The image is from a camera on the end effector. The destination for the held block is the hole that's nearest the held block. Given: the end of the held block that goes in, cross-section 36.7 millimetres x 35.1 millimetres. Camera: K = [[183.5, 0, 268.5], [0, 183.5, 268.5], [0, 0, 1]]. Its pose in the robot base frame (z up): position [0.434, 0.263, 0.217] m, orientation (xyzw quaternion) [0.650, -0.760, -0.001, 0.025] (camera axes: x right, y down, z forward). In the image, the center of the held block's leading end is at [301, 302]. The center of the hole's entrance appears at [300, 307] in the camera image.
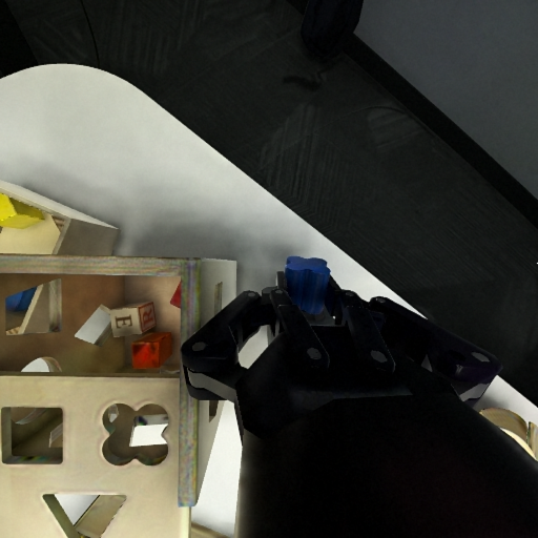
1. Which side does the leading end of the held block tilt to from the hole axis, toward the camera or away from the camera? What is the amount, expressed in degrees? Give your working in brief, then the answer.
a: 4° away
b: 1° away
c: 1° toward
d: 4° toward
Leading end at [301, 302]
30 mm back along its center line: [305, 273]
If it were straight, that would be at [305, 274]
The difference has a component of 1.0 px away from the camera
At about 0.53 px/mm, that's 1.0 / 0.53 = 1.9 mm
Its tail end leans asin(1.9 / 30) = 4° that way, so its leading end points toward the camera
Final answer: d

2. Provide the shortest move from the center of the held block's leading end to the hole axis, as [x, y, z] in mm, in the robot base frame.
[0.1, -0.1, -0.3]

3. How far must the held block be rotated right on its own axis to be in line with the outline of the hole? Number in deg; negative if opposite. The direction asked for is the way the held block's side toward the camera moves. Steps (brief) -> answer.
Across its leading end, its midline runs from [282, 300] to [321, 304]
Matched to the hole, that would run from [282, 302] to [320, 302]
So it's rolled about 10° left
Final answer: 10

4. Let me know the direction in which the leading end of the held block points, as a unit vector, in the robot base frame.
[-0.91, 0.17, -0.37]

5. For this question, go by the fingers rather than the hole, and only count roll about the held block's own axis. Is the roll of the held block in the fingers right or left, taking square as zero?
left

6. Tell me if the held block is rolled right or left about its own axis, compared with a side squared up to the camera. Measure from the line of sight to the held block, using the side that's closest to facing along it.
right

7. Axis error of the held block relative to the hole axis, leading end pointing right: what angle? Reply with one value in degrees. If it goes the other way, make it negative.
1

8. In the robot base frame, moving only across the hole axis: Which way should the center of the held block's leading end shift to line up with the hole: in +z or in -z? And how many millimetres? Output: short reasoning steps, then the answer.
Move right ≈ 0.0 mm, along [-0.28, -0.93, 0.24]
Move away from the camera ≈ 0.3 mm, along [0.36, -0.33, -0.87]
z: 0.0 × 0.24 + 0.3 × -0.87 = -0.3 mm
Final answer: -z, 0.3 mm
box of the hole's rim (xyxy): [280, 296, 323, 320]
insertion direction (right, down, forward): [-0.04, 0.89, 0.46]
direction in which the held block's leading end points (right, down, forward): [-0.04, 0.91, 0.40]
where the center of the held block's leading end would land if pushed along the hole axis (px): [300, 307]
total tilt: 4°
